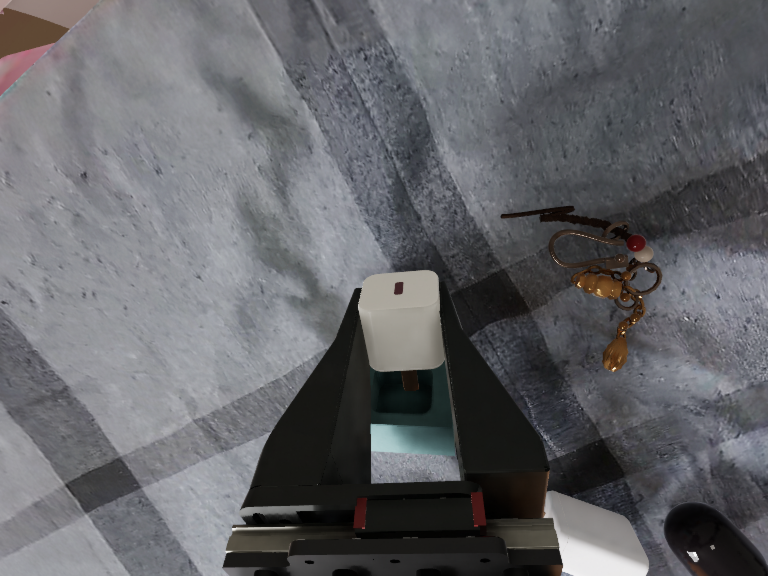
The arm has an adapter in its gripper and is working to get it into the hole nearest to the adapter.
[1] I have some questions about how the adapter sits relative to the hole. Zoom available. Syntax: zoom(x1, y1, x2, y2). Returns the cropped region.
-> zoom(210, 240, 510, 540)
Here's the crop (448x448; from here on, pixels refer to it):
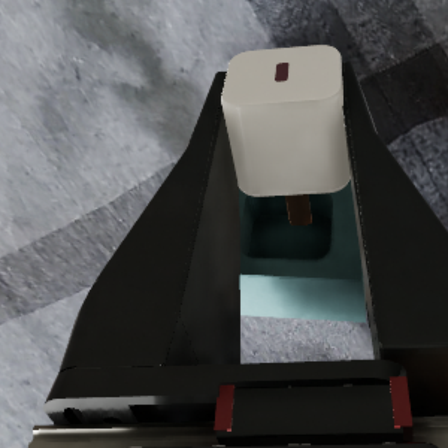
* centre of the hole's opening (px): (286, 222)
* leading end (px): (301, 207)
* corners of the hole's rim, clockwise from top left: (247, 187), (333, 188), (329, 260), (236, 257)
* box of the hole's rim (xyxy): [236, 187, 333, 260]
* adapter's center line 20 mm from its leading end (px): (293, 151)
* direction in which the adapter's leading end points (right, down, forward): [0.14, 0.85, 0.51]
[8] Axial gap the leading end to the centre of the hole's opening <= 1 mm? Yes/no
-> no
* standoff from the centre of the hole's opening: 20.3 mm
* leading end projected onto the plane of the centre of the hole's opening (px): (307, 244)
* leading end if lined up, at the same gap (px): (278, 184)
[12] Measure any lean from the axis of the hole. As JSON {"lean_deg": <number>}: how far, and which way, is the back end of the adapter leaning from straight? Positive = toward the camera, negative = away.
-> {"lean_deg": -14.0}
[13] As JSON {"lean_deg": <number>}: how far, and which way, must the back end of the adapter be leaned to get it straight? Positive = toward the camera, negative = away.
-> {"lean_deg": 14.0}
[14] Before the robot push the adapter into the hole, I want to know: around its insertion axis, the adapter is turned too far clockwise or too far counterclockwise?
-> Too far counterclockwise
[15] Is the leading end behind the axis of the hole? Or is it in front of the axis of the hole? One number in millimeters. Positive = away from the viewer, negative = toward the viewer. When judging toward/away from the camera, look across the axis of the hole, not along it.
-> -9.1
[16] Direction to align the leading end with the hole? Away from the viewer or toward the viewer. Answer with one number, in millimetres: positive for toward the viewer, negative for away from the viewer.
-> -9.1
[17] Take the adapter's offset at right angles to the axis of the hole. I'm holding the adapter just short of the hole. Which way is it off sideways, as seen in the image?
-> Right.
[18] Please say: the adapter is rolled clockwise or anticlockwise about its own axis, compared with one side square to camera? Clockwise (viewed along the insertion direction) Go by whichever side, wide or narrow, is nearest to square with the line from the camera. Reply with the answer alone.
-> clockwise
